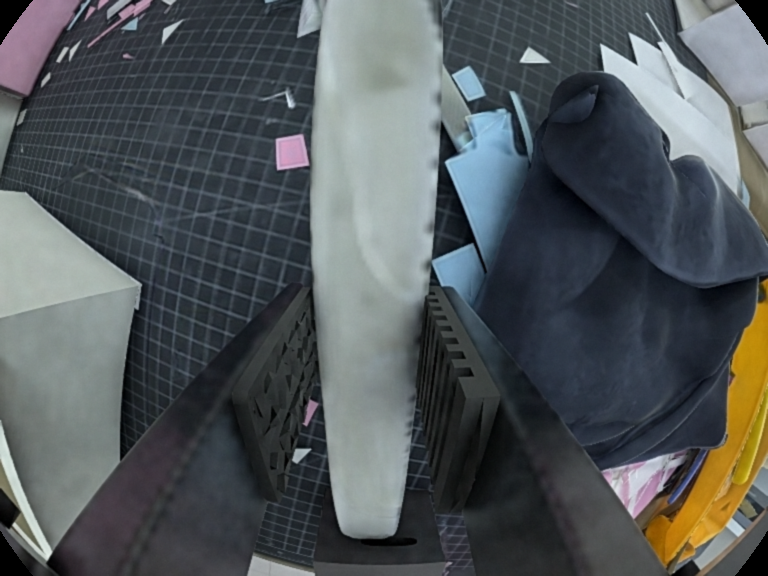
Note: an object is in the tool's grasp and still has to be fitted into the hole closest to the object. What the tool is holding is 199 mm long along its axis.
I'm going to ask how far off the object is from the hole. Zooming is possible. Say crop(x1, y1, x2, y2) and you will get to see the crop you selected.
crop(290, 376, 490, 576)
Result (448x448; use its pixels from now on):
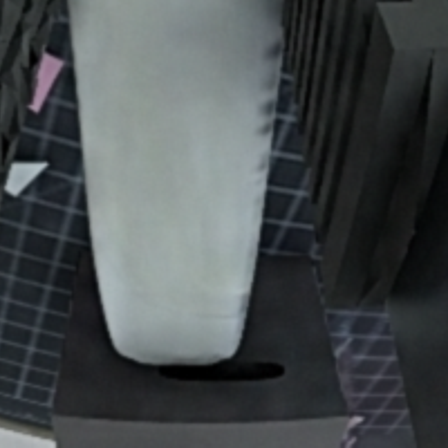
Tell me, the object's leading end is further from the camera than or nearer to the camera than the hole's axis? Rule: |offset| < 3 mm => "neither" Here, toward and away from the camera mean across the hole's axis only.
neither
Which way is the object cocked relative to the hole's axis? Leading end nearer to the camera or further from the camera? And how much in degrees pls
further, 14.9°
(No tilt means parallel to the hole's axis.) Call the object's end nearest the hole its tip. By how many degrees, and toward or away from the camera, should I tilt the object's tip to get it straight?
14.9 degrees, toward the camera.
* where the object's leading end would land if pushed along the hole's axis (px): [175, 370]
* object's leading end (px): [176, 361]
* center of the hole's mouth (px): [221, 371]
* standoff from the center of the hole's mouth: 3.5 mm
